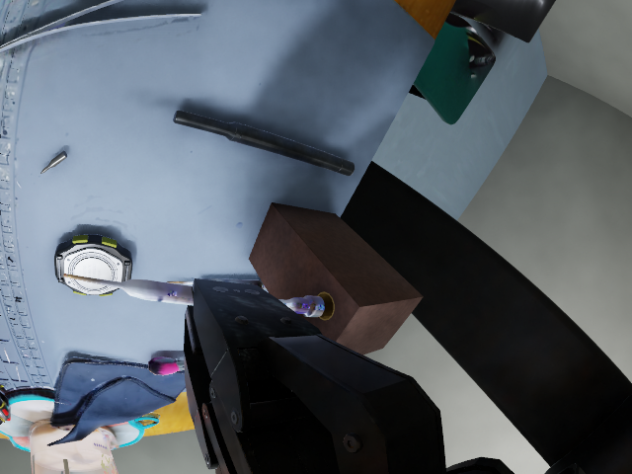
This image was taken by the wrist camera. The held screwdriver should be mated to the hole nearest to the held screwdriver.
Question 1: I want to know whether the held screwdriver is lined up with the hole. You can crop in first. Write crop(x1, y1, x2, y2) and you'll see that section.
crop(240, 250, 340, 350)
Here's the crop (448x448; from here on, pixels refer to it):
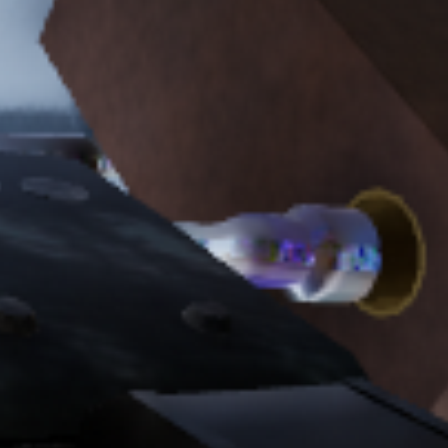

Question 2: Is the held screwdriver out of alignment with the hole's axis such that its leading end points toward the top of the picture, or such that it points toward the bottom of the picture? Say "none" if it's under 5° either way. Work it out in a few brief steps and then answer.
Leading end at (349,256)
10 mm back along its center line: (275,252)
If it were straight, that would be at (277,263)
The difference has a component of 11.1 px toward the top of the picture
At about 9.46 px/mm, that's 11.1 / 9.46 = 1.2 mm
Its back end leans asin(1.2 / 10) = 7° that way, so its leading end points toward the bottom of the picture
So: down

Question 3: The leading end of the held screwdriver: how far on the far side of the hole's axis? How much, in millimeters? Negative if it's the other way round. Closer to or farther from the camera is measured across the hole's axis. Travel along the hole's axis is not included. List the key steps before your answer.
Leading end at (349,256), hole at (378,252)
Gap along the axis ≈ 2.5 mm
Pushed straight in, it lands at (366,254)
Its miss has a component of 12.5 px to the far side
Scale that way ≈ 6.11 px/mm
Offset = 12.5 / 6.11 = 2.0 mm
So: 2.0

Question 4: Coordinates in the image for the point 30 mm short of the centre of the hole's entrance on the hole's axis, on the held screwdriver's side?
(148,274)

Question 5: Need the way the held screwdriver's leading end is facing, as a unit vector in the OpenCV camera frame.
[0.77, 0.18, 0.61]
